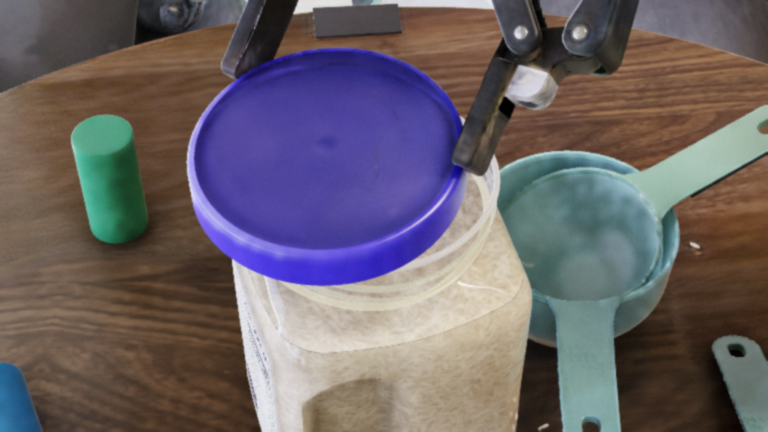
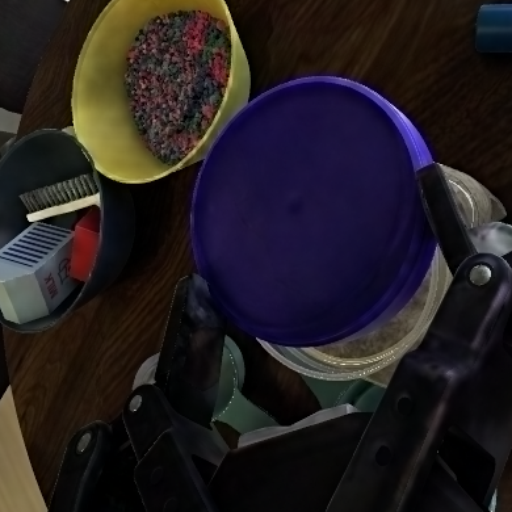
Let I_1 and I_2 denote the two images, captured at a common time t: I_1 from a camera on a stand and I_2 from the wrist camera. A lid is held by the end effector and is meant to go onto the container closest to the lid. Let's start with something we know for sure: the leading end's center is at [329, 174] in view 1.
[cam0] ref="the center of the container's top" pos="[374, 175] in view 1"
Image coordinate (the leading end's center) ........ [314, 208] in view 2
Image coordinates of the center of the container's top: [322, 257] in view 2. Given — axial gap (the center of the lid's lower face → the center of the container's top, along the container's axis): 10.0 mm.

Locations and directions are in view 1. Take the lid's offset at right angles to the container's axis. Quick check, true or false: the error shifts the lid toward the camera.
True
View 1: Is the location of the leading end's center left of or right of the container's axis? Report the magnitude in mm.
15.8 mm left
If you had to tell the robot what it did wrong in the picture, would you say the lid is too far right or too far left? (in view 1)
I'd say it's too far left.
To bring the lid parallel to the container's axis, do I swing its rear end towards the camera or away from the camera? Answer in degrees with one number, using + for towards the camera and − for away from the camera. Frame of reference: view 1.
-5.0
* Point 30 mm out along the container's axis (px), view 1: [373, 112]
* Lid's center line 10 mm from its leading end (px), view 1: [326, 155]
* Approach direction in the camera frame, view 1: [0.00, 0.69, 0.73]
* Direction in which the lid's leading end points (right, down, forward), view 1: [0.06, 0.62, 0.79]
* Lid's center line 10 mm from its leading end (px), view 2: [300, 204]
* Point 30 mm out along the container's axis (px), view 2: [283, 260]
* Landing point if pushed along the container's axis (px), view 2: [325, 209]
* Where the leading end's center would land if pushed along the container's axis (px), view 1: [330, 194]
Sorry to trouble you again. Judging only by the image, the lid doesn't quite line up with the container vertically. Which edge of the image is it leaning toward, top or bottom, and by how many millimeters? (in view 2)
Top, 18.2 mm
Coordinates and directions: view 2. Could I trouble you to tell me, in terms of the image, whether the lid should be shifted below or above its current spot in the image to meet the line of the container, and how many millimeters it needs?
Below, 18.2 mm
